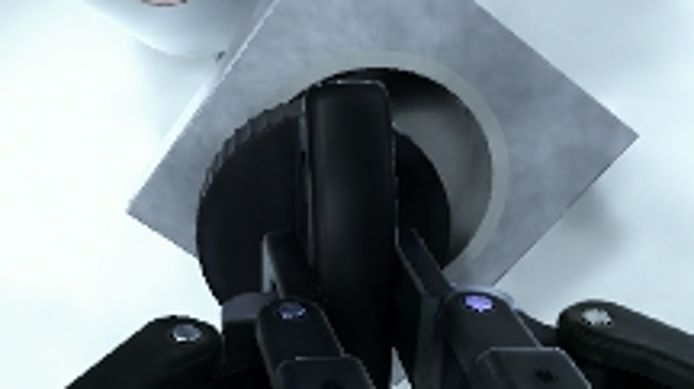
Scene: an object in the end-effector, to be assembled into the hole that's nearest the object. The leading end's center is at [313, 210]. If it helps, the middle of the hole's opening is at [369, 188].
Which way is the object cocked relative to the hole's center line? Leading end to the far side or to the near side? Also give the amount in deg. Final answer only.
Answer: Far side, 1°
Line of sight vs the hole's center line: 22°
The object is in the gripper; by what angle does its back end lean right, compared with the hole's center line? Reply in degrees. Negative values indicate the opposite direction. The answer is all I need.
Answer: 4
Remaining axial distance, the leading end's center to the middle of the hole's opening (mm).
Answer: Hard to tell at this size: probably 0 to 23 mm. A closer look would help.
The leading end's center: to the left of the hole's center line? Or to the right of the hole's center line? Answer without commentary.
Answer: Left
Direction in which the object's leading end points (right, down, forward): [-0.05, -0.35, 0.94]
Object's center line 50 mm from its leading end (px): [342, 284]
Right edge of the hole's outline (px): [491, 155]
